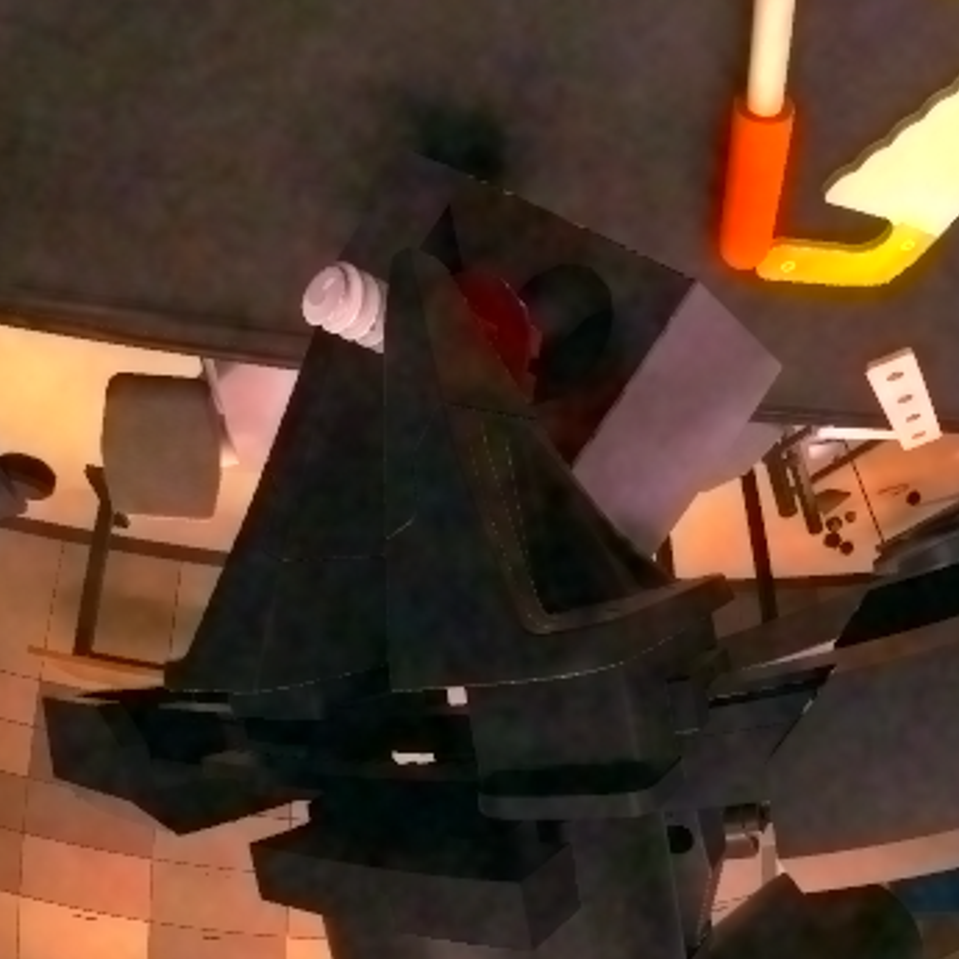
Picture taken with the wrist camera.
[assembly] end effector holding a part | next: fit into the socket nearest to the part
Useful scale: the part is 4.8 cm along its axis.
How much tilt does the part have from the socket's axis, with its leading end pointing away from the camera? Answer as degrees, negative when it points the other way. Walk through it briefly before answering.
If it were straight, the part would be seen about 49° from end-on
It's seen about 37° from end-on
Its tail end leans 49 - 37 = 12° closer to the camera, so its leading end points farther from the camera
=> 12
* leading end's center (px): (489, 366)
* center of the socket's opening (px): (547, 332)
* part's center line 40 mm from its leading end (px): (358, 306)
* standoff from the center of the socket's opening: 12.7 mm
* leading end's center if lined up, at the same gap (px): (511, 308)
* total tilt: 12°
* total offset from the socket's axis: 13.5 mm
